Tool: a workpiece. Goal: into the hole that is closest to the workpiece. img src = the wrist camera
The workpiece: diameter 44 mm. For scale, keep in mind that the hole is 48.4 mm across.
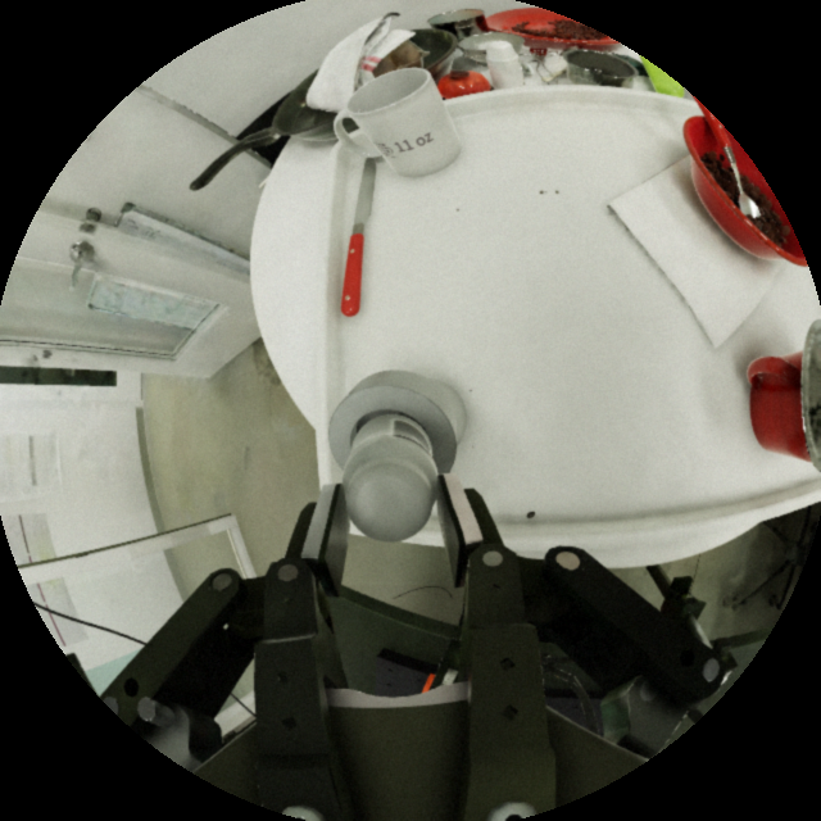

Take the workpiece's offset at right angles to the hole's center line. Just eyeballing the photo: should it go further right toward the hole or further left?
It should go further left.
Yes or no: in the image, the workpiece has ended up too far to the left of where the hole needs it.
No
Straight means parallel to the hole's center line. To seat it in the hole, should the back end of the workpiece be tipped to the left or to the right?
left
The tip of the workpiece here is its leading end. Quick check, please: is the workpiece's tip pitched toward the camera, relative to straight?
No
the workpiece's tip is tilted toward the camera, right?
no
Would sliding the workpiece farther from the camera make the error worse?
No
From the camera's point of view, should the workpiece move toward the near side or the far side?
Toward the far side.
